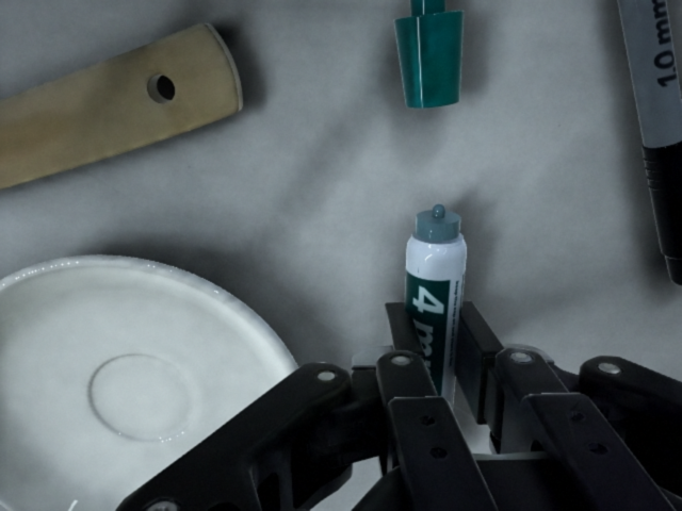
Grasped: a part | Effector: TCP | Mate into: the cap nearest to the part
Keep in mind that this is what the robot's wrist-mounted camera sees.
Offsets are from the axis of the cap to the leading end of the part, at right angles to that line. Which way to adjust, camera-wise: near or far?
Far.
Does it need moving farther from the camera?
Yes.
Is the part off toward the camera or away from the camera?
toward the camera
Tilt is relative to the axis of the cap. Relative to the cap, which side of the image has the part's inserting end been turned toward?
Right
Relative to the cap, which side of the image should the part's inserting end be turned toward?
Left
